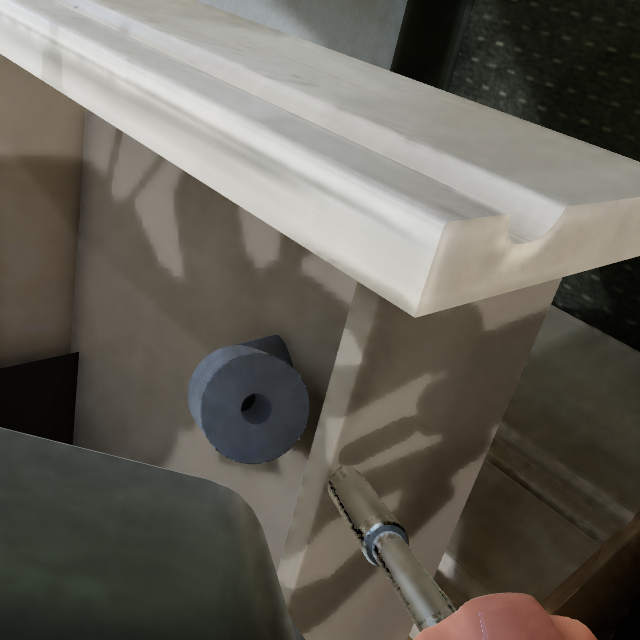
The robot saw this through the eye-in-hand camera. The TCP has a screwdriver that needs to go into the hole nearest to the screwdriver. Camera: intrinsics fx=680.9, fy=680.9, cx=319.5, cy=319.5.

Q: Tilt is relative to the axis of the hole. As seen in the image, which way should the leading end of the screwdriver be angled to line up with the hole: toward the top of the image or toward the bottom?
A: bottom

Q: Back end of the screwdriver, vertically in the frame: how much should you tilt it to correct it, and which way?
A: 3°, up

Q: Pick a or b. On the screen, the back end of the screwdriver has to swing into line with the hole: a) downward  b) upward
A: b

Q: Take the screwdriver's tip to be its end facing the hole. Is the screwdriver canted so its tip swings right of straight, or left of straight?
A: Right

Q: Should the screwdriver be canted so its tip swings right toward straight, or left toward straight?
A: Left
